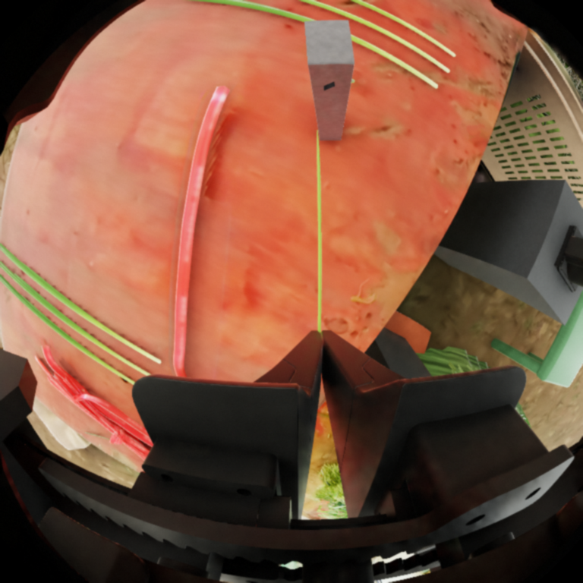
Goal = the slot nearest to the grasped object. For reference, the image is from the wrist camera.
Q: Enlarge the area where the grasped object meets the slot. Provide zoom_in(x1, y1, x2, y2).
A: zoom_in(230, 40, 390, 200)
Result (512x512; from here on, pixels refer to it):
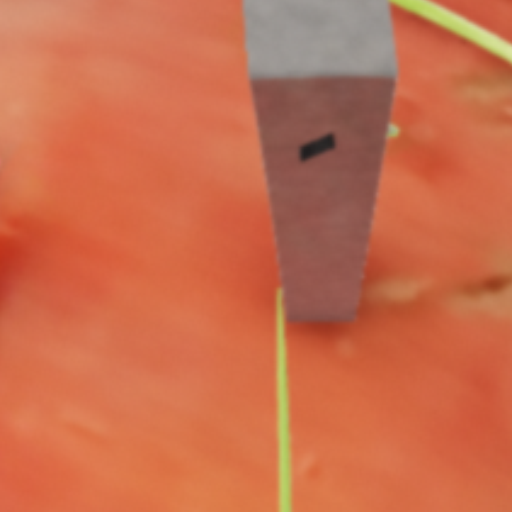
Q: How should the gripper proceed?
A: Swing the grasped object's rear end 7.7° further from the camera, pivoting on its leading end. Move the grasped object 0.0060 m to the right and 0.0042 m further from the camera. Then slide it straight in.
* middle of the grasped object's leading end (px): (279, 287)
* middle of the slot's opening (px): (316, 147)
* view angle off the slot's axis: 63.3°
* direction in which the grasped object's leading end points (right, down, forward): [-0.01, -0.98, -0.18]
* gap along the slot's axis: 0.0225 m
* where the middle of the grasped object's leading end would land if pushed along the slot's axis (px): (270, 136)
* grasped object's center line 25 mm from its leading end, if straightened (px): (287, 478)
